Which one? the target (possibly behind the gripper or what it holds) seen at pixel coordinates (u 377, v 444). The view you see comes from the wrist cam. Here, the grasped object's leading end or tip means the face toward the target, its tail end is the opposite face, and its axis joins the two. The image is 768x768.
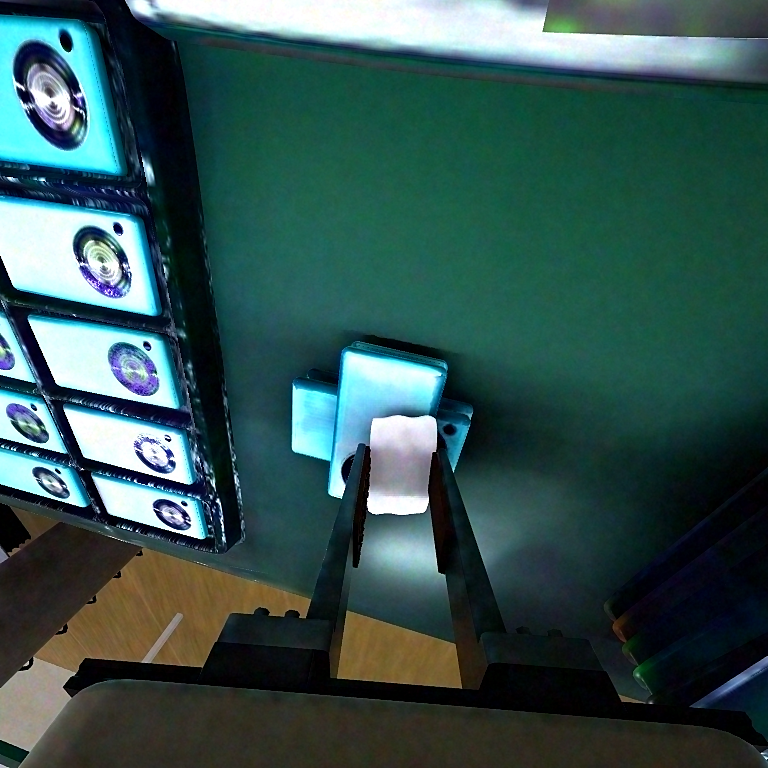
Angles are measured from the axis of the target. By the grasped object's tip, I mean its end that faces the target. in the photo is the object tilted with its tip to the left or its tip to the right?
left
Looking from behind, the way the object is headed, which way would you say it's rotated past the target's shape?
Counterclockwise.
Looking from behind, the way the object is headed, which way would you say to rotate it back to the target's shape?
Clockwise.
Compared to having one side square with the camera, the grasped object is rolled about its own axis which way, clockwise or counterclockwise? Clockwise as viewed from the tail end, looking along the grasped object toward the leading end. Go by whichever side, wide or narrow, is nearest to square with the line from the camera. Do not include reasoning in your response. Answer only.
clockwise
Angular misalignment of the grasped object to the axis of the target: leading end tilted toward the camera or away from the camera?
away
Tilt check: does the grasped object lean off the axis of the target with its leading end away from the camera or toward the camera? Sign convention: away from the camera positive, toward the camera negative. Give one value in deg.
8
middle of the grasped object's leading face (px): (401, 465)
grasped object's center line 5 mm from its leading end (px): (401, 470)
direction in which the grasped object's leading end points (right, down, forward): [0.03, -0.31, 0.95]
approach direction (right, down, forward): [0.19, -0.41, 0.89]
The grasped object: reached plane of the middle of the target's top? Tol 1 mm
no
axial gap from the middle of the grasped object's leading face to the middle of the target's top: 11 mm
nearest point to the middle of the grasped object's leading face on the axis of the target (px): (373, 456)
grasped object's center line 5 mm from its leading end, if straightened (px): (400, 471)
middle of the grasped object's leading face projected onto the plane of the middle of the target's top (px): (403, 452)
